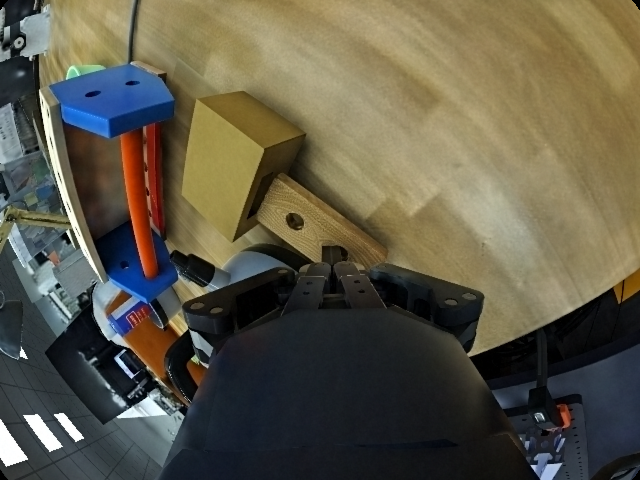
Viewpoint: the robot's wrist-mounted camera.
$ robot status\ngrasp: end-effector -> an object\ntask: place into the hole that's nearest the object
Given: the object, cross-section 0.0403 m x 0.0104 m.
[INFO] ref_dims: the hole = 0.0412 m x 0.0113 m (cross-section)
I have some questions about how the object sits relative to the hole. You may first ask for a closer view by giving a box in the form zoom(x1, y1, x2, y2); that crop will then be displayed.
zoom(220, 90, 430, 300)
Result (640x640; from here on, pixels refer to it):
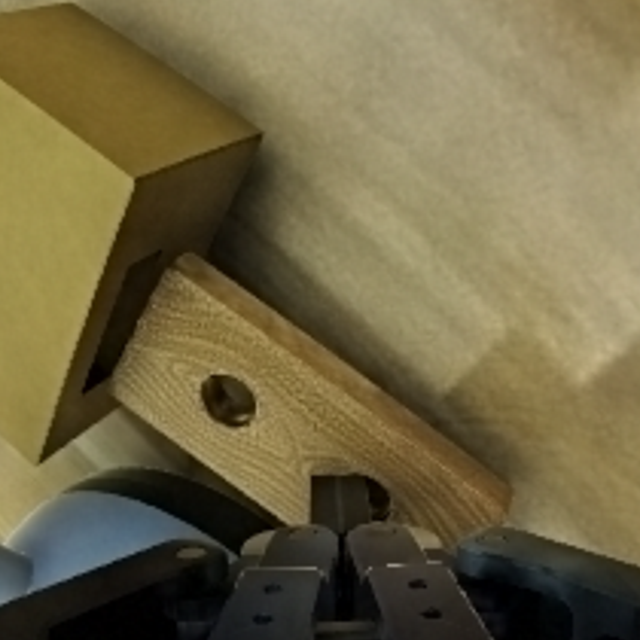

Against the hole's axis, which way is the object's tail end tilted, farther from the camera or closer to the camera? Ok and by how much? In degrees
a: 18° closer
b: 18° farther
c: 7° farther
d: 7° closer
c

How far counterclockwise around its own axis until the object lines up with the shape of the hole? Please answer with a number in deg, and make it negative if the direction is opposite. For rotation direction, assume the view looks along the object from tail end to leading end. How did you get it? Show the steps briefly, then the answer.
Across its leading end, its midline runs from (114, 380) to (177, 255)
Matched to the hole, that would run from (116, 378) to (174, 258)
So it's rolled about 3° clockwise
Answer: 3
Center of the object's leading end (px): (143, 322)
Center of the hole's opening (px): (118, 325)
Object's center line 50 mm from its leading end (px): (322, 452)
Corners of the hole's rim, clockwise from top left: (129, 265), (163, 248), (110, 375), (80, 396)
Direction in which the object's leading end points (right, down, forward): [-0.81, -0.59, -0.05]
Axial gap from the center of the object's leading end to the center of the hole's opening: 2.8 mm
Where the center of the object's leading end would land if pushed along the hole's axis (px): (134, 314)
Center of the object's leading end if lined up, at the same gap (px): (127, 333)
